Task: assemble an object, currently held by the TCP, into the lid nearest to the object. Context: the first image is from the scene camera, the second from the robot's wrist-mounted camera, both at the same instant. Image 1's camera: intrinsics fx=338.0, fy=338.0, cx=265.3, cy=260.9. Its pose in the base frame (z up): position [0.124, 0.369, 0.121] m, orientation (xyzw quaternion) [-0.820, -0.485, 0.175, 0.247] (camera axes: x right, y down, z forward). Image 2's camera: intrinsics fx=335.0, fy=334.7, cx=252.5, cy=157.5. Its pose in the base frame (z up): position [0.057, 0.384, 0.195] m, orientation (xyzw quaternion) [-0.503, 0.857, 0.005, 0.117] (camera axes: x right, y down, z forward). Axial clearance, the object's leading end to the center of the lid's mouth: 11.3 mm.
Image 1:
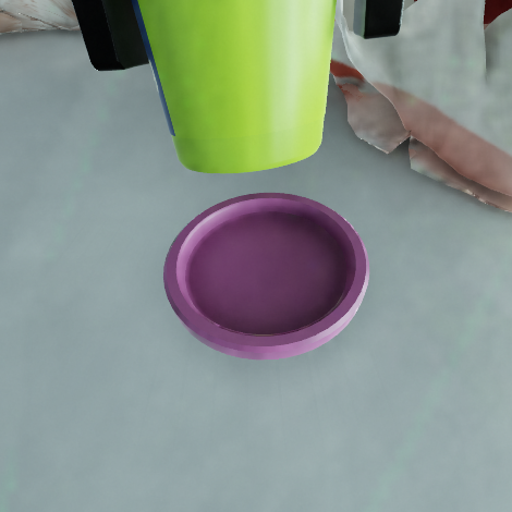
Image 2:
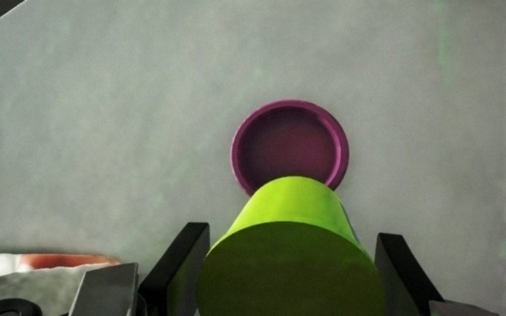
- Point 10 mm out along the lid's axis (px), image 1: [262, 231]
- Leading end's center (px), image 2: [294, 218]
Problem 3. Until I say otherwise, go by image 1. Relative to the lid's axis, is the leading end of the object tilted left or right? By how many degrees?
Right, 2 degrees
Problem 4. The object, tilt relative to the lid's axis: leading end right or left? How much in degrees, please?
Right, 2 degrees
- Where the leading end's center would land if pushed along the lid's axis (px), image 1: [253, 184]
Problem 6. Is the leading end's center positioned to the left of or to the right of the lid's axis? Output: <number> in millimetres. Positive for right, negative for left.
-1.2
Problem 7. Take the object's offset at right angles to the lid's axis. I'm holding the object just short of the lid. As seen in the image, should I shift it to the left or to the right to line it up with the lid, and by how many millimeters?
To the right, 1.2 mm
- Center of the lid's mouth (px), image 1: [264, 257]
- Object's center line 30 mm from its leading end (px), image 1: [232, 14]
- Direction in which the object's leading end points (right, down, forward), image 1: [0.11, 0.84, 0.54]
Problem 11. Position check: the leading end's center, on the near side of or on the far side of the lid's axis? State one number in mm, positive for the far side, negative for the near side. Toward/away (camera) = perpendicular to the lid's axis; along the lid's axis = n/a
+27.0
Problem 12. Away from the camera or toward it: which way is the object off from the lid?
away
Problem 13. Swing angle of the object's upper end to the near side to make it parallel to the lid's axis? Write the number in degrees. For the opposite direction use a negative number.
+22
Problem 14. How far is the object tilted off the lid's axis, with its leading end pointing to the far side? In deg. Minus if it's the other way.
-22
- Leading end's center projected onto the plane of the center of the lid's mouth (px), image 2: [296, 217]
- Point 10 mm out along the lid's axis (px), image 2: [284, 150]
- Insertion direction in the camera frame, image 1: [0.05, 0.58, 0.82]
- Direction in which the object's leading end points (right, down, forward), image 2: [0.12, -0.27, 0.95]
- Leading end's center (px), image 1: [250, 152]
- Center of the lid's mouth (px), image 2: [287, 153]
